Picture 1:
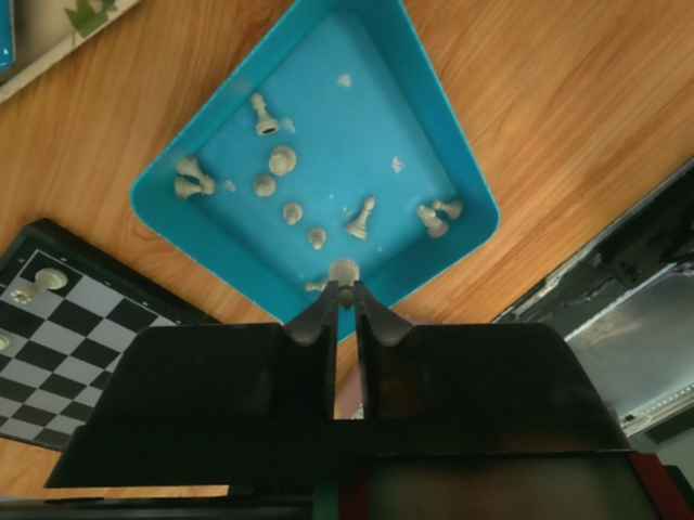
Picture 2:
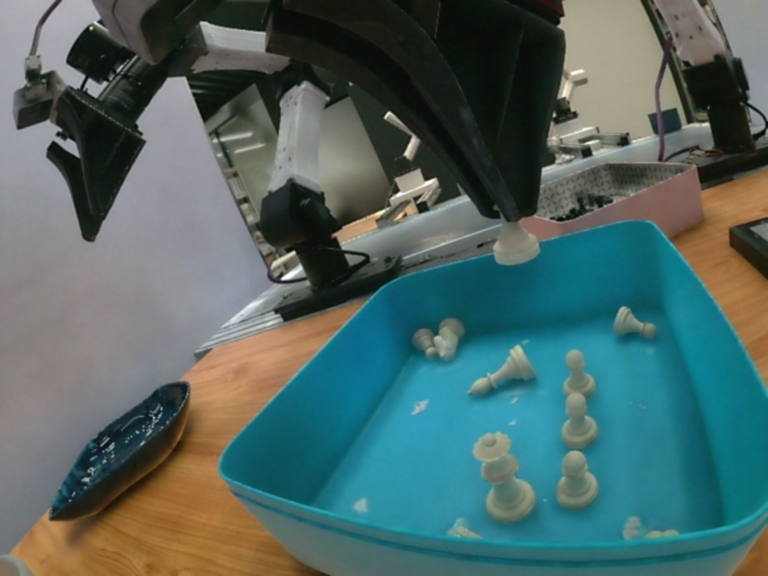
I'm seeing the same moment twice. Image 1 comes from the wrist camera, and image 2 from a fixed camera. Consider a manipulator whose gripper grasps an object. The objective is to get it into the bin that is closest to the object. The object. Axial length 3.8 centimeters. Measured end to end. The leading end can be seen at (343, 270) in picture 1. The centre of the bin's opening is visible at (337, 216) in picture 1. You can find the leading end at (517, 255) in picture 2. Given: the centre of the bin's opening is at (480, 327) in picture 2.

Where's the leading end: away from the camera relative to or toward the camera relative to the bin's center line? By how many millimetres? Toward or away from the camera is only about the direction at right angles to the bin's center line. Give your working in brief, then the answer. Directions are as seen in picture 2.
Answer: Picture 2: leading end at (517, 255), bin at (480, 327)
Picture 1: leading end at (343, 270), bin at (337, 216)
Let g be the gap along the axis, d the offset away from picture 2's camera, and s the offset to the right in picture 2
s ≈ 24.5 mm
In picture 2 it looks 23.2 mm out along the axis: 0.88 g + 0.46 d - 0.04 s = 23.2
In picture 1 it looks -5.8 mm across the axis (right is positive): 0.65 d - 0.76 s = -5.8
Solving: g = 17.2 mm, d = 19.7 mm
Final answer: 19.7 mm away
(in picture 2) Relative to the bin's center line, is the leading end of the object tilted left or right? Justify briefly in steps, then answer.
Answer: Leading end at (517, 255)
10 mm back along its center line: (512, 233)
If it were straight, that would be at (510, 233)
The difference has a component of 1.4 px right
At about 2.3 px/mm, that's 1.4 / 2.3 = 0.6 mm
Its rear end leans asin(0.6 / 10) = 3° that way, so its leading end points left
Final answer: Left
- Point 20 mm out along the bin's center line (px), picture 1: (340, 227)
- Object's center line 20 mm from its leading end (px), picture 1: (345, 289)
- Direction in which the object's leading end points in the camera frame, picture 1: [-0.06, -0.50, 0.86]
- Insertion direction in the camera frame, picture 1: [-0.13, -0.47, 0.87]
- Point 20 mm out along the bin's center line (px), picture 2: (464, 283)
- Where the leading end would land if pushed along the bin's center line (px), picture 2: (528, 289)
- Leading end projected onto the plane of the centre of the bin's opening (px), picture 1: (340, 258)
